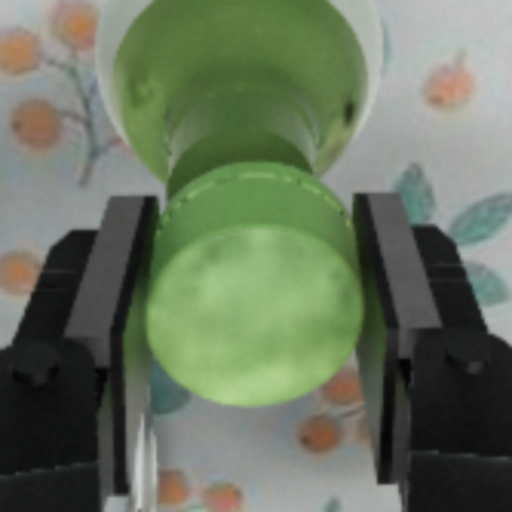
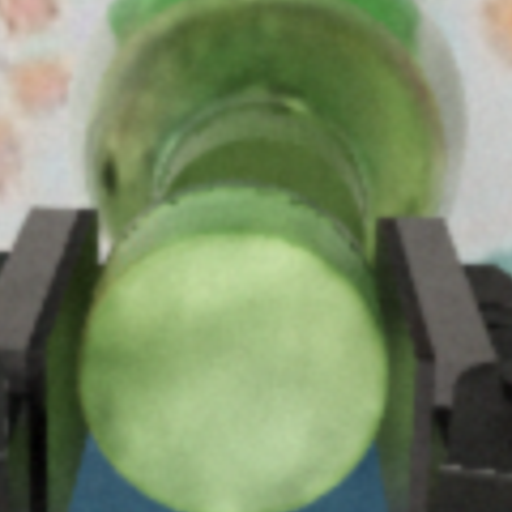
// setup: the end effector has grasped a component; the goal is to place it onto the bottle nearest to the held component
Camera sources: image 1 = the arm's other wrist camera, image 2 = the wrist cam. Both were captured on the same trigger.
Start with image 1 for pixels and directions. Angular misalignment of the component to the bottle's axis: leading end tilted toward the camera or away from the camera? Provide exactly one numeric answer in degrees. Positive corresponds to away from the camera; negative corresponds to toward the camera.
0.0
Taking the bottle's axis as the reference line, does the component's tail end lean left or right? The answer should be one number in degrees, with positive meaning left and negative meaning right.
0.8
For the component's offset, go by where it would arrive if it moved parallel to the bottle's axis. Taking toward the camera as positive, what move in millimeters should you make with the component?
-2 mm
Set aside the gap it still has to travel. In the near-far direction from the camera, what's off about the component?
It's too near the camera.
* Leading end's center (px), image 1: (255, 250)
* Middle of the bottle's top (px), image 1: (242, 194)
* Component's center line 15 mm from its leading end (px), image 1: (255, 313)
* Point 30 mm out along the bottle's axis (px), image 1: (243, 307)
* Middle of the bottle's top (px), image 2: (258, 242)
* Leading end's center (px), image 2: (236, 317)
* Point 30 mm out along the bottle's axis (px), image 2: (251, 336)
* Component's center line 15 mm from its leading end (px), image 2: (232, 373)
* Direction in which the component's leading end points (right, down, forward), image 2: [0.04, -0.20, 0.98]
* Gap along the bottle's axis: 19 mm
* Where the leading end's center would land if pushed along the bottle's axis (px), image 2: (242, 259)
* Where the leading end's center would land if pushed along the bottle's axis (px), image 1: (253, 183)
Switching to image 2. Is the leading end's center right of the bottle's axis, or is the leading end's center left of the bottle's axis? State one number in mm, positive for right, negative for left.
-2
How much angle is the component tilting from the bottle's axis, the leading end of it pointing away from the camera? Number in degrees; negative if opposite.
0.1
